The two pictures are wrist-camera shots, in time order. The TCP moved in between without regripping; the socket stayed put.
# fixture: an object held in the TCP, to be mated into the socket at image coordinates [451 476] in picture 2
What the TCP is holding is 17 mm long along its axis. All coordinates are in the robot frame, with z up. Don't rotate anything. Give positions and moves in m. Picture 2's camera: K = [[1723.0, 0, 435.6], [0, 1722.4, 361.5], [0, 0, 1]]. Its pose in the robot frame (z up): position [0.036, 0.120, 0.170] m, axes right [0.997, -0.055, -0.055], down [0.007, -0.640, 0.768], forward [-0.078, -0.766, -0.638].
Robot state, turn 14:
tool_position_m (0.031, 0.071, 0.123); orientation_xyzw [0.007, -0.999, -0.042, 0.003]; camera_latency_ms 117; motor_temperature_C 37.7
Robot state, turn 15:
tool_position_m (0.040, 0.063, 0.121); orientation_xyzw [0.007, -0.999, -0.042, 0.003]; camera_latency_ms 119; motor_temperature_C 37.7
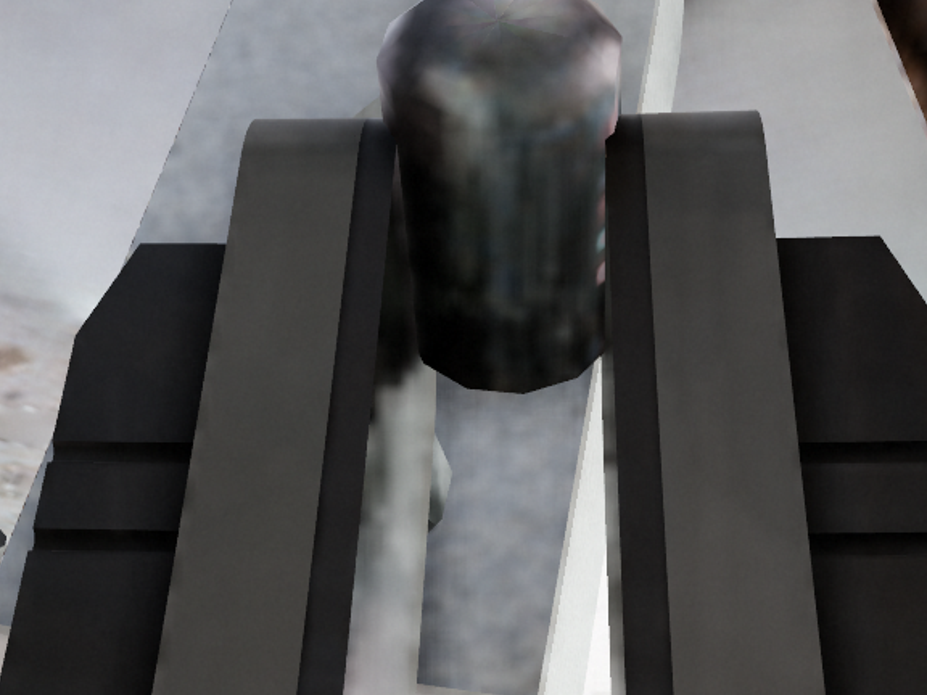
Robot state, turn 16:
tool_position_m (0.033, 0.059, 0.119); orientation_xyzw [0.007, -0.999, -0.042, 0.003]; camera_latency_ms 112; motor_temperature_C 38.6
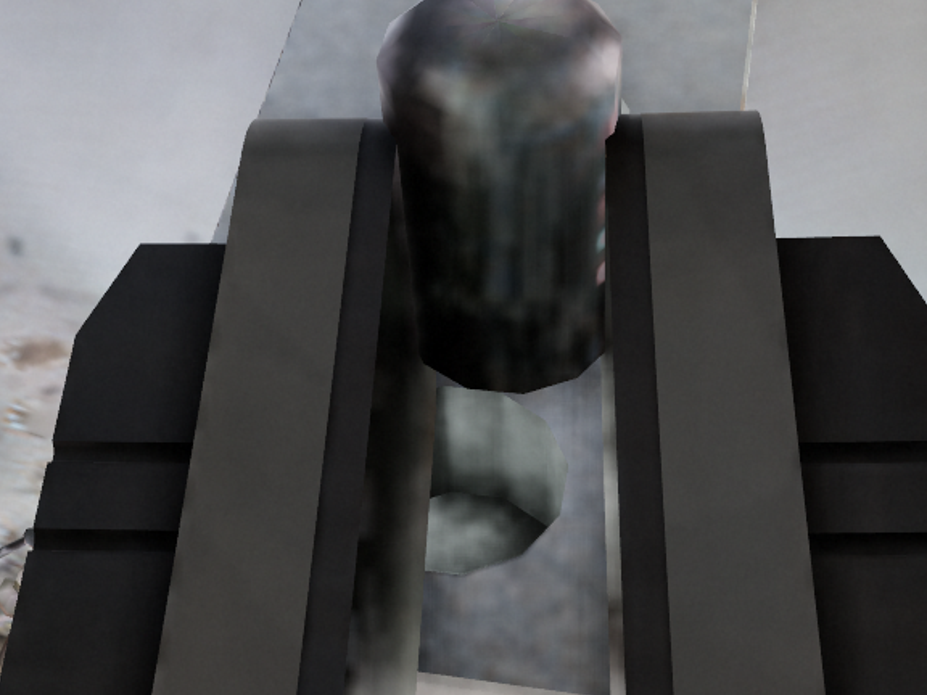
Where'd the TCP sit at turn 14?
(0.031, 0.071, 0.123)

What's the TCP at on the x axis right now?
0.033 m

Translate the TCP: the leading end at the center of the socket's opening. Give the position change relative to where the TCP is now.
(-0.004, -0.013, 0.000)

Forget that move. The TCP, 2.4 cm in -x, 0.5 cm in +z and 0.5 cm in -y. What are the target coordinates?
(0.009, 0.054, 0.124)
